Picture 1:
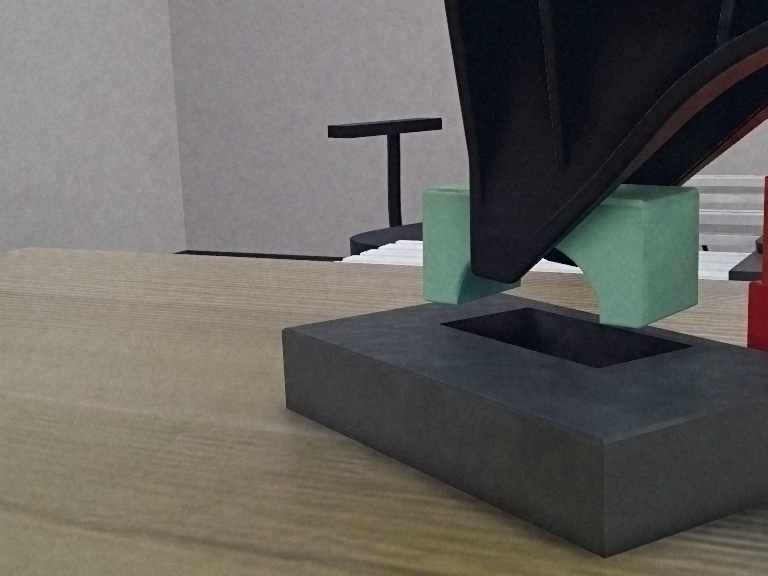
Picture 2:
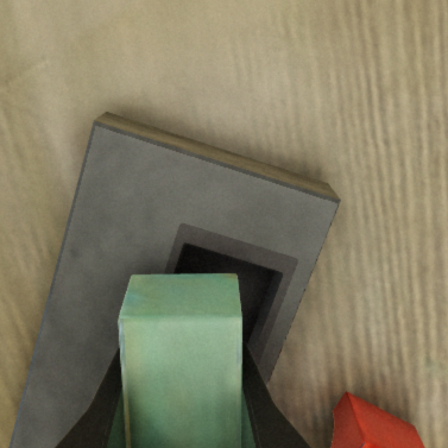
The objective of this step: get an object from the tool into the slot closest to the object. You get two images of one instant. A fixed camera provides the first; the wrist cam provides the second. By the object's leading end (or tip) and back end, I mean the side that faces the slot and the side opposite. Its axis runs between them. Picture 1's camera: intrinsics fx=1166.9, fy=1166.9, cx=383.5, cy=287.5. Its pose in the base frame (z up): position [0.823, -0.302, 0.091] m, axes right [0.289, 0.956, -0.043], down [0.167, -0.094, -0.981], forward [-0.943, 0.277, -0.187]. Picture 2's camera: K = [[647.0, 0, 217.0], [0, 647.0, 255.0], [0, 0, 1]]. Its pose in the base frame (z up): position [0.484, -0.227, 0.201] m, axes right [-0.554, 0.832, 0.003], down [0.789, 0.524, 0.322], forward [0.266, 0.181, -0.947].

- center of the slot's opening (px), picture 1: (559, 334)
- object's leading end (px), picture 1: (556, 303)
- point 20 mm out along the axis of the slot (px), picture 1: (557, 255)
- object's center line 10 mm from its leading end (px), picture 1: (556, 263)
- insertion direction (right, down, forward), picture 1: [0.04, 0.98, 0.19]
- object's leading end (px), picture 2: (186, 369)
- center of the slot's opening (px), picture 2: (202, 348)
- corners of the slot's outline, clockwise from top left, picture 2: (183, 242), (284, 273), (219, 443), (127, 418)
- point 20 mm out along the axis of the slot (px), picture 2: (201, 381)
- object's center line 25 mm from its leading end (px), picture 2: (183, 417)
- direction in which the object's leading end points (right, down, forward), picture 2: [-0.01, -0.33, 0.94]
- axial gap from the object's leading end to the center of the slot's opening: 9 mm
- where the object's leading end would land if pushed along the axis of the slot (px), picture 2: (187, 355)
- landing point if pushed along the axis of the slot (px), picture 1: (557, 339)
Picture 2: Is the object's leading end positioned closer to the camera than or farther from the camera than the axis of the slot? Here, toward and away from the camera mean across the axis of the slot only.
farther
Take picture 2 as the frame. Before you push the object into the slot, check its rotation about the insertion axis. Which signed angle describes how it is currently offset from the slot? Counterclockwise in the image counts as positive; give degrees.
+18°
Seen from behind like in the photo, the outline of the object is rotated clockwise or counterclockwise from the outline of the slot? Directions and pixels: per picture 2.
counterclockwise
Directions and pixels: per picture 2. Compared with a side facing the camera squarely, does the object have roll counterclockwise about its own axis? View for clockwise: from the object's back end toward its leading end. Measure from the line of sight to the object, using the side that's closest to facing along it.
yes
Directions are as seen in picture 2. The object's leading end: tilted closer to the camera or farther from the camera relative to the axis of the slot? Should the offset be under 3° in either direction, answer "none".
none
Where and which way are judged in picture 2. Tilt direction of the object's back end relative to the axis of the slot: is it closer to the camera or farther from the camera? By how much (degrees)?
farther, 1°
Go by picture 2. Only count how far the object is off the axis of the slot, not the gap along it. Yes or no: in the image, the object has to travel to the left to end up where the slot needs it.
No
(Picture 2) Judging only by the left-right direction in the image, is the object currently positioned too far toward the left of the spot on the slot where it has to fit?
Yes
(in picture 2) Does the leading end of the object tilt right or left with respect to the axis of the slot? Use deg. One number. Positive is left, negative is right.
+1
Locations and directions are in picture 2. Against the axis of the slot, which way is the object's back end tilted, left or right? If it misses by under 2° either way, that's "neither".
neither
